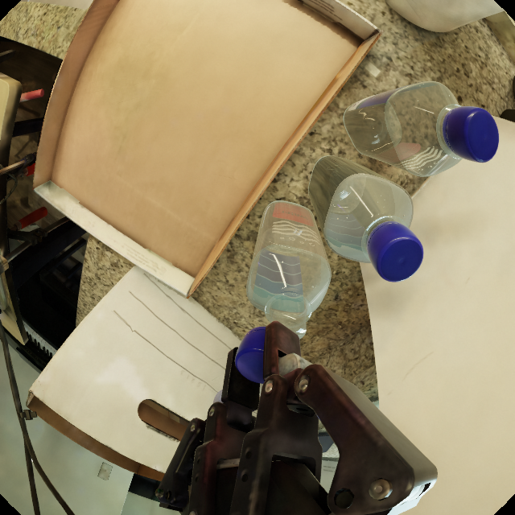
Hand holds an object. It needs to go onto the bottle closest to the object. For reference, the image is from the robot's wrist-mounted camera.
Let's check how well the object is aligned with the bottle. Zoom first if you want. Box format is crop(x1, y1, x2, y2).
crop(190, 280, 310, 400)
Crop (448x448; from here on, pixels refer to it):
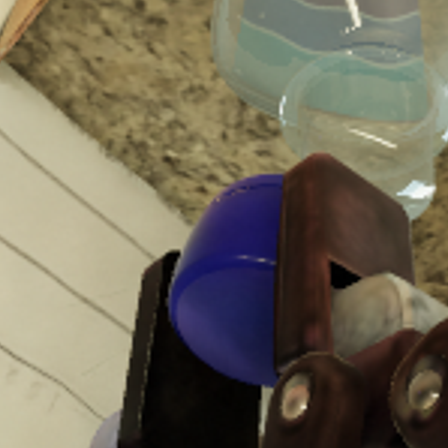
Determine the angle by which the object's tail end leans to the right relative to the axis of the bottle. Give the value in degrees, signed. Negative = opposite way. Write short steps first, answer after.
Leading end at [287, 238]
20 mm back along its center line: [261, 322]
If it were straight, that would be at [278, 338]
The difference has a component of 16.5 px to the left
At about 6.71 px/mm, that's 16.5 / 6.71 = 2.5 mm
Its tail end leans asin(2.5 / 20) = 7° that way, so its leading end points to the right
So: -7
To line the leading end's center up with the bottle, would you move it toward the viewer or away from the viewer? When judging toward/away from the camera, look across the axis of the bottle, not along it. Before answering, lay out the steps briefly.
Leading end at [287, 238], bottle at [367, 190]
Gap along the axis ≈ 9.6 mm
Pushed straight on, it lands at [291, 196]
Its miss has a component of 8.4 px away from the viewer
Scale that way ≈ 3.87 px/mm
Offset = 8.4 / 3.87 = 2.2 mm
So: Toward
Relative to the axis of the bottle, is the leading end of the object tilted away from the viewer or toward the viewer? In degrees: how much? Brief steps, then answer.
If it were straight, the object would be seen about 51° from end-on
It's seen about 42° from end-on
Its tail end leans 51 - 42 = 9° toward the viewer, so its leading end points away from the viewer
So: 9 degrees away
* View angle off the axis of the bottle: 47 degrees
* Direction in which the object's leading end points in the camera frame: [0.22, -0.34, 0.91]
